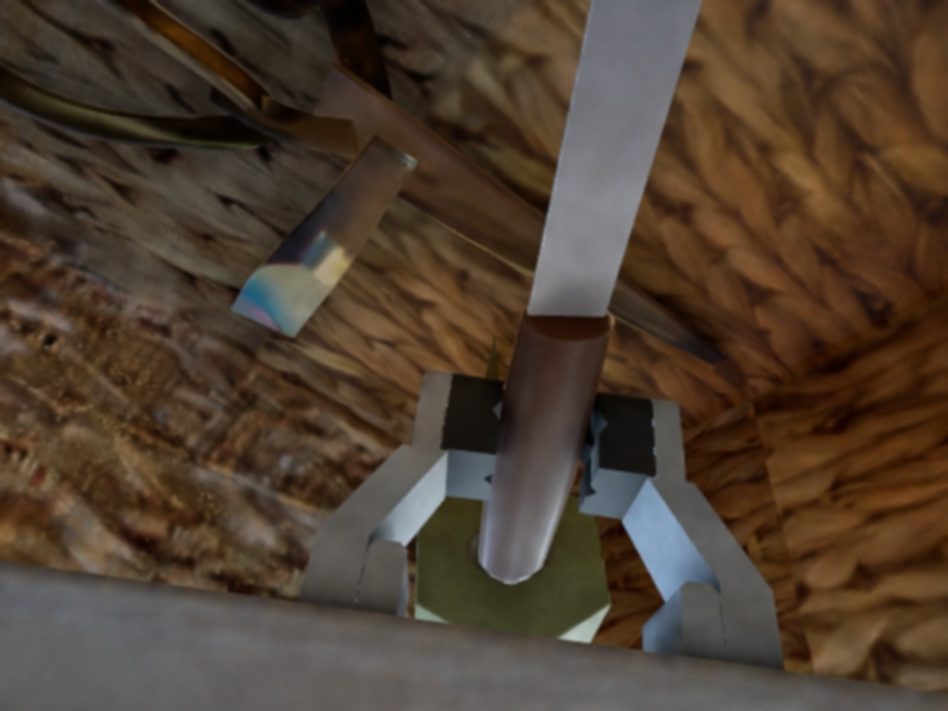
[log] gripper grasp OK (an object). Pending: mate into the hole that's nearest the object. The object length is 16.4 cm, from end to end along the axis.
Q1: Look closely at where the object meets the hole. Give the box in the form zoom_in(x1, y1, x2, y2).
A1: zoom_in(360, 400, 670, 710)
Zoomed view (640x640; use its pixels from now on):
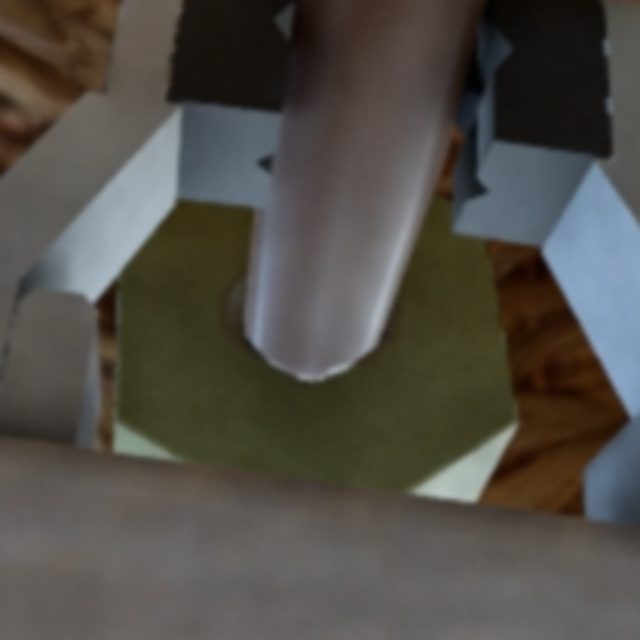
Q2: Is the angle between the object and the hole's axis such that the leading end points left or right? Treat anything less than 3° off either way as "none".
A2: none
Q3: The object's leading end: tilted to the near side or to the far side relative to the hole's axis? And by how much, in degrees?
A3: 0°
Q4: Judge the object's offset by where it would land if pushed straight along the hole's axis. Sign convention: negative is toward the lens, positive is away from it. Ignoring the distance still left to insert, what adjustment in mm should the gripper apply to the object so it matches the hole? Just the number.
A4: 13
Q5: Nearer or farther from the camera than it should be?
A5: nearer
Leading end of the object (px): (310,340)
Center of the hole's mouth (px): (312,310)
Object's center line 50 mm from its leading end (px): (368,101)
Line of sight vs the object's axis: 27°
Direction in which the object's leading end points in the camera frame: [-0.07, 0.68, 0.73]
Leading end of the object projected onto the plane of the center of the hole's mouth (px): (295,398)
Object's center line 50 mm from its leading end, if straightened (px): (372,99)
